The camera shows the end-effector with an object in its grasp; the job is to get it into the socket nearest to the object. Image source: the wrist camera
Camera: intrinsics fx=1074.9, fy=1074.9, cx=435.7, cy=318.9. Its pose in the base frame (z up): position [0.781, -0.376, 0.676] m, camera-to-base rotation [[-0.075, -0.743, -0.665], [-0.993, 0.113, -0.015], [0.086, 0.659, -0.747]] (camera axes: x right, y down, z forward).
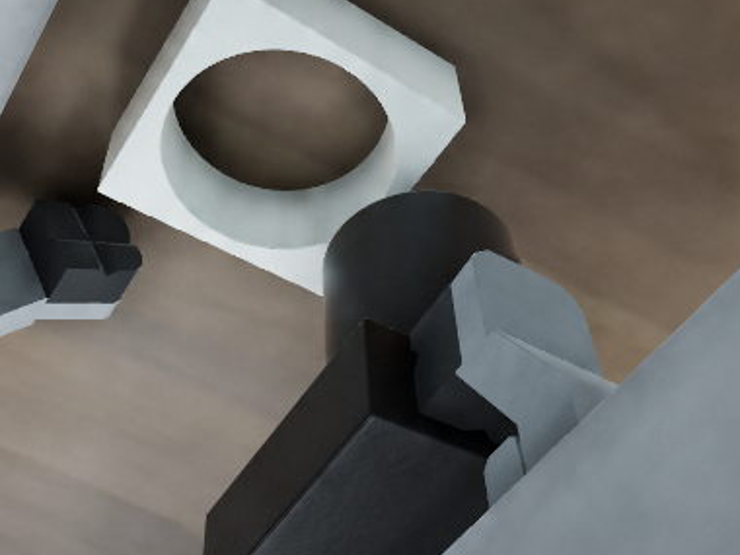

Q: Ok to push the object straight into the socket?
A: No. Move the object 24.1 mm to the left and 19.2 mm nearer to the camera. Then guide it straight in.

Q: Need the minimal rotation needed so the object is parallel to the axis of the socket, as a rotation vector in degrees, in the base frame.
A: [-1, 0, 0]

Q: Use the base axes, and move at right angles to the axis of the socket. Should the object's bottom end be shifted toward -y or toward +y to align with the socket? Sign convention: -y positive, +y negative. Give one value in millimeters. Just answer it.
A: -22.3

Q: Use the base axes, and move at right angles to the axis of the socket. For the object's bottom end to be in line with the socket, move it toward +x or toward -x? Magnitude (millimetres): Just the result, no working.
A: 21.3 mm +x

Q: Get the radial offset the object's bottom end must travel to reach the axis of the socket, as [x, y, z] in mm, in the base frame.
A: [21.3, 22.3, 0.0]

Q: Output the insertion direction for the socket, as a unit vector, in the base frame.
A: [0.00, 0.00, -1.00]

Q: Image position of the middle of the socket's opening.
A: (280, 156)

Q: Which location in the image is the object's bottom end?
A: (420, 270)

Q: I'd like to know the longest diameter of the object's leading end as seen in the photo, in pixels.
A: 197

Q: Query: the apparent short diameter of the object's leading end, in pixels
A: 152

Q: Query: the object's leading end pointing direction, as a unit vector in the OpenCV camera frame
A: [-0.10, -0.66, 0.74]

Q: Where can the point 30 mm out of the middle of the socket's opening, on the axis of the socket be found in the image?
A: (276, 262)

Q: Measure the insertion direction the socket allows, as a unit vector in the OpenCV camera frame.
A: [-0.09, -0.66, 0.75]

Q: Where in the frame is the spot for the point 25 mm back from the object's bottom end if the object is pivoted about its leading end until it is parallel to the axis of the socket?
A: (432, 364)

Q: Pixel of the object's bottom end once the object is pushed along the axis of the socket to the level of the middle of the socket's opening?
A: (416, 238)
